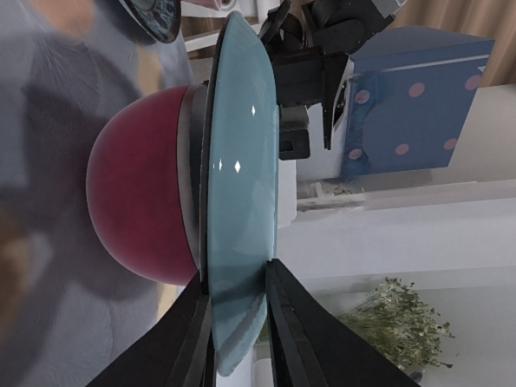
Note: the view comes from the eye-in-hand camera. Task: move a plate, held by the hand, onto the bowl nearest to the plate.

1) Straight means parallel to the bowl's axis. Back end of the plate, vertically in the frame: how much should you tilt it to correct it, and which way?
7.0°, up
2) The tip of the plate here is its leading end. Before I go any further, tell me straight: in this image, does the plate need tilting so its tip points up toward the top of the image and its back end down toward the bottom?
No
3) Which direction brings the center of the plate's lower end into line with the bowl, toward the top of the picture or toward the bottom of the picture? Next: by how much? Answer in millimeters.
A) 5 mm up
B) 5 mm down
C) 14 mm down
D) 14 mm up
A
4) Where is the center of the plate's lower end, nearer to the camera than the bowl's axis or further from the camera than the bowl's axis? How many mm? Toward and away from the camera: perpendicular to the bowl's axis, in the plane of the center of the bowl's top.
Hard to tell from this view: somewhere between 12 mm nearer and 2 mm further. I'd look again from closer, or from another side.
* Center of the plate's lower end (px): (240, 187)
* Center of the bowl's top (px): (220, 182)
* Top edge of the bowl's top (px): (211, 88)
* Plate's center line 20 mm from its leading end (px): (274, 188)
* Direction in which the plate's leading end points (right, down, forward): [-0.99, -0.02, 0.11]
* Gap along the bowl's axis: 14 mm
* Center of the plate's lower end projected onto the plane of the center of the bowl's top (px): (218, 190)
